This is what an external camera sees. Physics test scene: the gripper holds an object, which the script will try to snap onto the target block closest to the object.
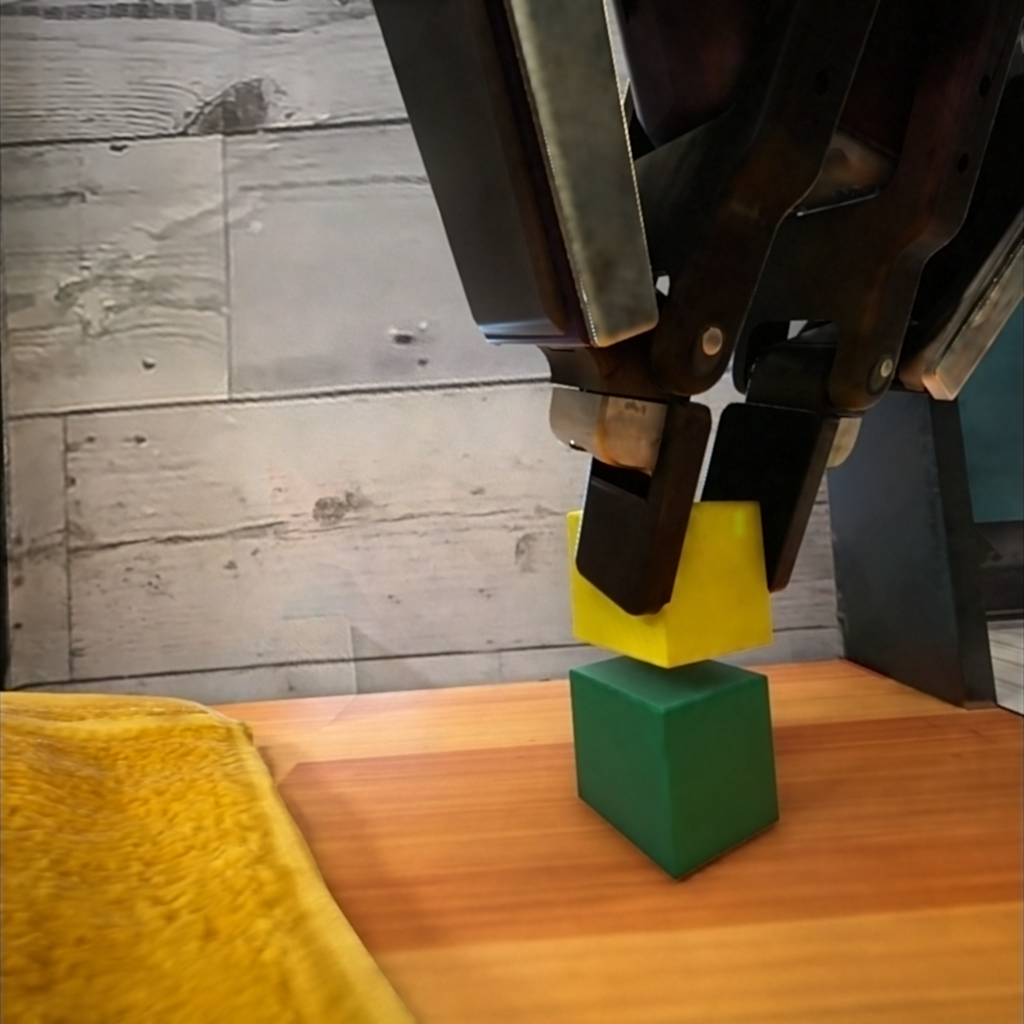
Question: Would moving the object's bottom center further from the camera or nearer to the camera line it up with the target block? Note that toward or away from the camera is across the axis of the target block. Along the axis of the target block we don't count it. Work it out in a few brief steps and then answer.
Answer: Bottom at (667, 641), target block at (661, 671)
Gap along the axis ≈ 6.0 mm
Pushed straight on, it lands at (669, 669)
Its miss has a component of 1.8 px further from the camera
Scale that way ≈ 1.54 px/mm
Offset = 1.8 / 1.54 = 1.2 mm
So: Nearer
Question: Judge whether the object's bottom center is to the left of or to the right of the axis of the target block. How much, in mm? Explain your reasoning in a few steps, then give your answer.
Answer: Bottom at (667, 641), target block at (661, 671)
Gap along the axis ≈ 6.0 mm
Pushed straight on, it lands at (669, 669)
Its miss has a component of 7.7 px to the right
Scale that way ≈ 4.88 px/mm
Offset = 7.7 / 4.88 = 1.6 mm
So: Right, 1.6 mm
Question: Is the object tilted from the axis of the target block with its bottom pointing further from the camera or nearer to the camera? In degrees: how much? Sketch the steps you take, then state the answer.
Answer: Bottom at (667, 641)
10 mm back along its center line: (664, 595)
If it were straight, that would be at (663, 595)
The difference has a component of 0.3 px further from the camera
At about 0.81 px/mm, that's 0.3 / 0.81 = 0.4 mm
Its back end leans asin(0.4 / 10) = 2° that way, so its bottom points nearer to the camera
So: Nearer, 2°
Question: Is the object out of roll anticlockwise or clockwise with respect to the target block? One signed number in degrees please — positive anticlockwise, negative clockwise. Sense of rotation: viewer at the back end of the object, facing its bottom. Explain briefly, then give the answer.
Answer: Across its bottom, its midline runs from (613, 652) to (714, 632)
Matched to the target block, that would run from (613, 652) to (713, 632)
So it's rolled about 0°
So: 0
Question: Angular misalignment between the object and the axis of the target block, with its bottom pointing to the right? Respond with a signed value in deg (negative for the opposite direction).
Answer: -1
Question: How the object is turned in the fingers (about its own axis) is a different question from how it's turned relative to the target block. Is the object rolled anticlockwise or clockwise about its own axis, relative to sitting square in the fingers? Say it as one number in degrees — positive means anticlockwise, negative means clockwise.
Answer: 1
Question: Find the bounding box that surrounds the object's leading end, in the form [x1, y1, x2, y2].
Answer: [572, 623, 774, 669]
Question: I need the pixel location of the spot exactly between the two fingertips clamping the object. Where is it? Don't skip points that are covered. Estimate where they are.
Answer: (682, 588)
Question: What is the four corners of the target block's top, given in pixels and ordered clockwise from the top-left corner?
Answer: (566, 668), (661, 644), (770, 674), (662, 711)
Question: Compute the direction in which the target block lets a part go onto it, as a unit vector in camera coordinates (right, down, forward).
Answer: [0.07, 1.00, -0.02]
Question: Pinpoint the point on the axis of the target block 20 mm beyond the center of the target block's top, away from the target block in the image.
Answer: (654, 577)
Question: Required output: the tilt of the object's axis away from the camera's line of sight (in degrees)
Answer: 77°
